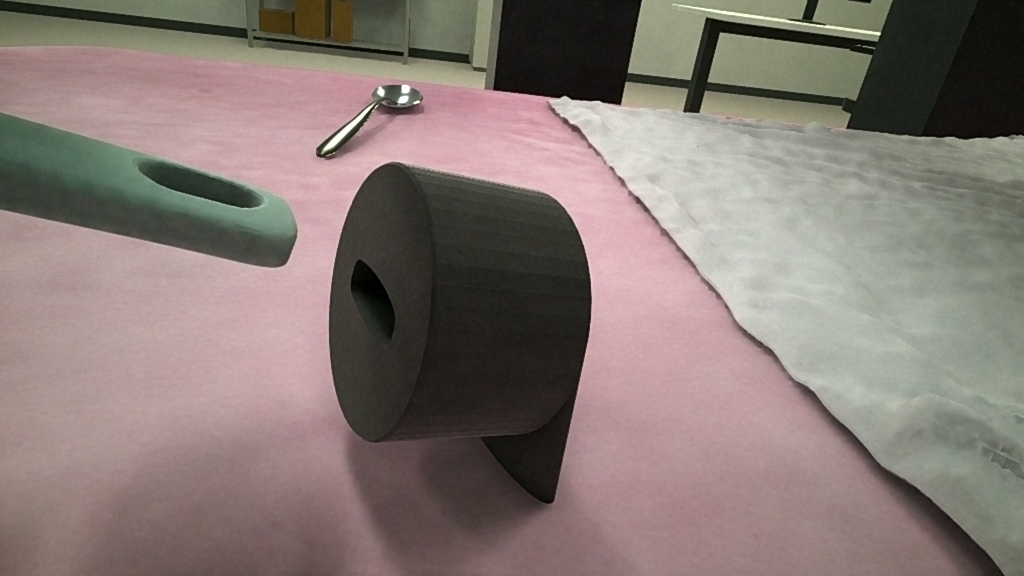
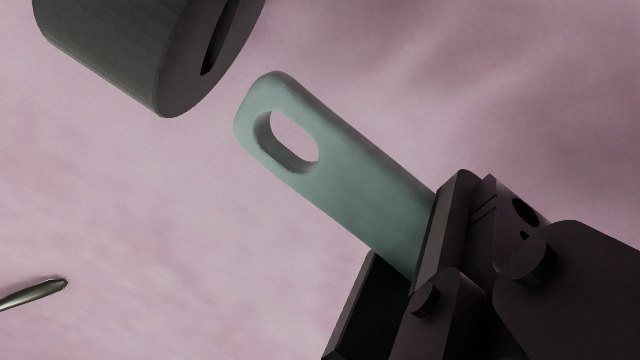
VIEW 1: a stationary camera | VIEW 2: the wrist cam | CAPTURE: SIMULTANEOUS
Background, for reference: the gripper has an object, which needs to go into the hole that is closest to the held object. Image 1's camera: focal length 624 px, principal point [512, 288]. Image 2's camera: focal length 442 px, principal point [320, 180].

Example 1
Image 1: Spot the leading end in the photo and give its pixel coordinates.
[288, 231]

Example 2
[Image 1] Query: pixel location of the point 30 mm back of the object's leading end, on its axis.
[68, 172]

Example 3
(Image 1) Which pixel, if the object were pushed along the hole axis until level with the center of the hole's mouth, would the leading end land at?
[374, 241]

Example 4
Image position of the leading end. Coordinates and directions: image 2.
[246, 100]

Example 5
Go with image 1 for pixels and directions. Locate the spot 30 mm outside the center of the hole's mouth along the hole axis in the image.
[176, 286]

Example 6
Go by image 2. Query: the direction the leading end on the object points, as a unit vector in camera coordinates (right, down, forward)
[-0.78, -0.62, 0.08]

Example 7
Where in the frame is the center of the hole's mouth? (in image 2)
[219, 35]

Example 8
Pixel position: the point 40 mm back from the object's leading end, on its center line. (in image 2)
[381, 207]

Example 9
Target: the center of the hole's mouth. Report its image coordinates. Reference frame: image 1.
[371, 300]

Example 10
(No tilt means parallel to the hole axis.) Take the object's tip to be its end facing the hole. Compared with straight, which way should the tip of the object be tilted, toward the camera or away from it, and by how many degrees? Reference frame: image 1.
Toward the camera, 4.2°

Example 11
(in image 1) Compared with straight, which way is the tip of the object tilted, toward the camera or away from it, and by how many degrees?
Away from the camera, 4.2°

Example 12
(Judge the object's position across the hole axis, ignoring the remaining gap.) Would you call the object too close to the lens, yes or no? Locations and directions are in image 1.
No

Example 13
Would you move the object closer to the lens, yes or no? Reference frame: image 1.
Yes

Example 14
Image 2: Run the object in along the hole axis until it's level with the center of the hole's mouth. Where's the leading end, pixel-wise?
[193, 65]

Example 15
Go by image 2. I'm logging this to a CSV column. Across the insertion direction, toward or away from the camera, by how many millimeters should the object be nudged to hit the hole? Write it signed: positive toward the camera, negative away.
-4.7

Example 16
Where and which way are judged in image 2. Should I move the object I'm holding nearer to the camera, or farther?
I should move it farther.
